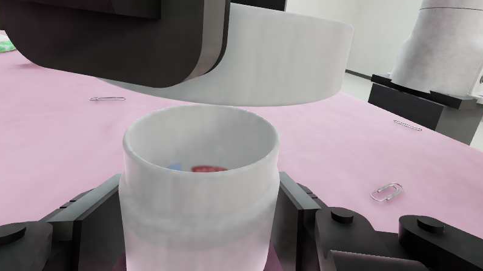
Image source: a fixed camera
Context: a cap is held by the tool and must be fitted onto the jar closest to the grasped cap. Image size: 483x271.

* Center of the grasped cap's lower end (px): x=225, y=68
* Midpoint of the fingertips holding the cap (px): x=220, y=38

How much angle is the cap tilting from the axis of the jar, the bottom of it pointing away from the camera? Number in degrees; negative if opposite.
-0.3
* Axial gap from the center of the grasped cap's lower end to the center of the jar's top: 22 mm
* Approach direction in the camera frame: [-0.13, 0.95, 0.29]
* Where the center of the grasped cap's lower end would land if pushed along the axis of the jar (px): x=219, y=146
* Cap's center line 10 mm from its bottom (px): x=229, y=25
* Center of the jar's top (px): x=207, y=128
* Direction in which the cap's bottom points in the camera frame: [-0.14, 0.95, 0.28]

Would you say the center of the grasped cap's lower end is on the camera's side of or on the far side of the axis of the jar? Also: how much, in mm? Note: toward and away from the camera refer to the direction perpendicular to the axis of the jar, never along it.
Camera's side, 11 mm
